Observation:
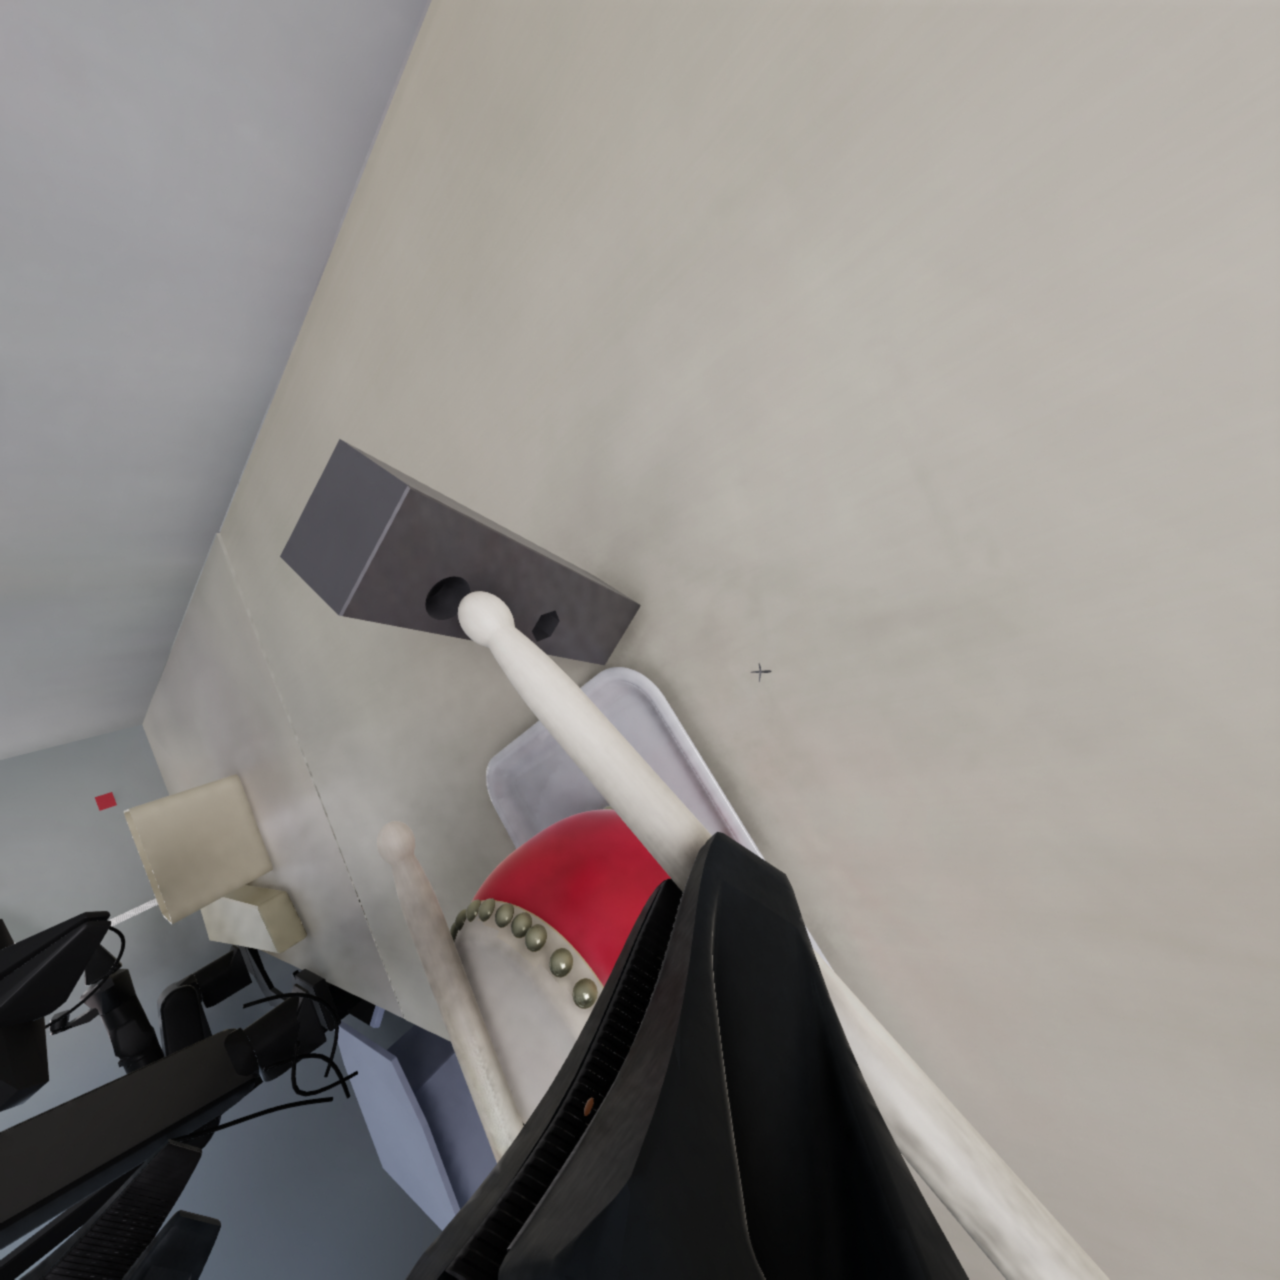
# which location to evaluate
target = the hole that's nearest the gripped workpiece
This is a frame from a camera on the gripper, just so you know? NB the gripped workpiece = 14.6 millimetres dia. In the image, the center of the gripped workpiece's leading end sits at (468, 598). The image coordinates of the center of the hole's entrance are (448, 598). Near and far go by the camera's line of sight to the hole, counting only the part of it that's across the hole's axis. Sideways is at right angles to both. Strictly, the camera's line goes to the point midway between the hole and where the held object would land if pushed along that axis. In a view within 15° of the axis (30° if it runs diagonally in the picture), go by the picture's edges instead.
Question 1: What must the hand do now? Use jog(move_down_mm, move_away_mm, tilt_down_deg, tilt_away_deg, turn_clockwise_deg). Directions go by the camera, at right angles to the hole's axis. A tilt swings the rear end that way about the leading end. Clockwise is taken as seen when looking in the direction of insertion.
jog(3.8, 0.0, -9, -9, 0)
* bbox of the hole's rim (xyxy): [425, 576, 470, 620]
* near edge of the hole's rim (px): (433, 586)
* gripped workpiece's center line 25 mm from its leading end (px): (516, 653)
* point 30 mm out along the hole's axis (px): (509, 648)
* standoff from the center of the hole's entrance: 6 mm
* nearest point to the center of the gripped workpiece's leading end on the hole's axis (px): (459, 607)
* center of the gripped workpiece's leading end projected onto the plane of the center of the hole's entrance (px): (456, 589)
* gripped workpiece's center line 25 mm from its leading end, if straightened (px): (520, 639)
